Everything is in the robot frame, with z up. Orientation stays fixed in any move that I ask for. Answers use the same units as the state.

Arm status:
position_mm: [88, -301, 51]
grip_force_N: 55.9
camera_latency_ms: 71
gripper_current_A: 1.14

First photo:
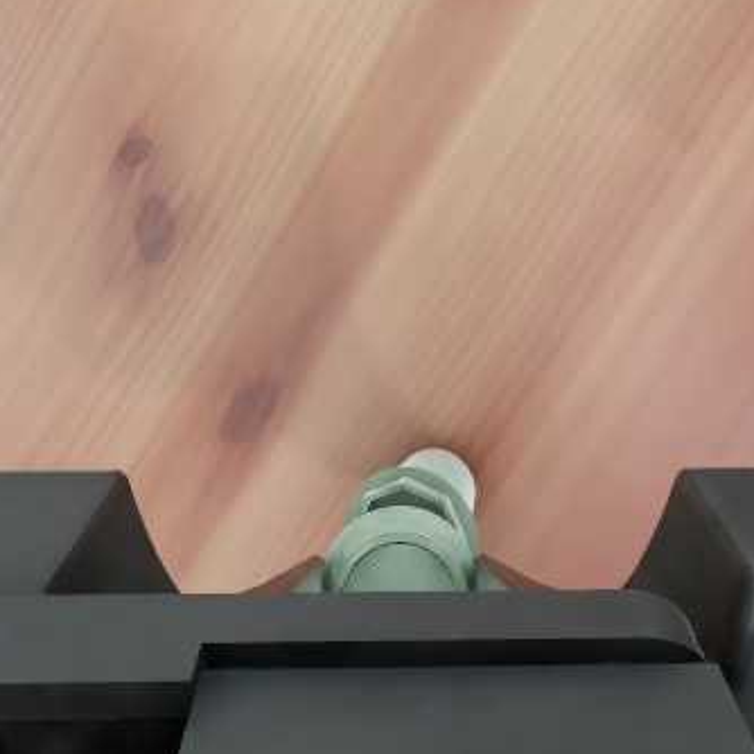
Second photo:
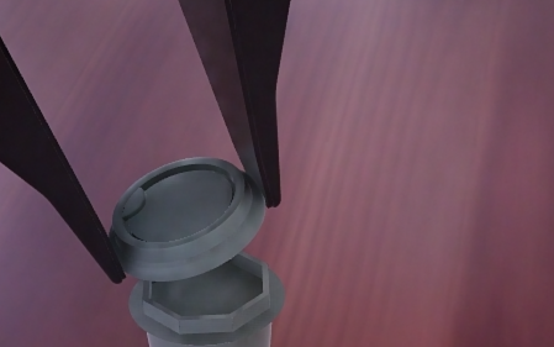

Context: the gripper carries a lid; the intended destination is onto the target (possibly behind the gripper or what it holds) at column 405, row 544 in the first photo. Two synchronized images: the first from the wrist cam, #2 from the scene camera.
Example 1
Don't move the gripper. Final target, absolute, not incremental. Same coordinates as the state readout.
[88, -301, 51]
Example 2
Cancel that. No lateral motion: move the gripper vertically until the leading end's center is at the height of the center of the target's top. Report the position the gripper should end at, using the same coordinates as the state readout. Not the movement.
[88, -301, 37]
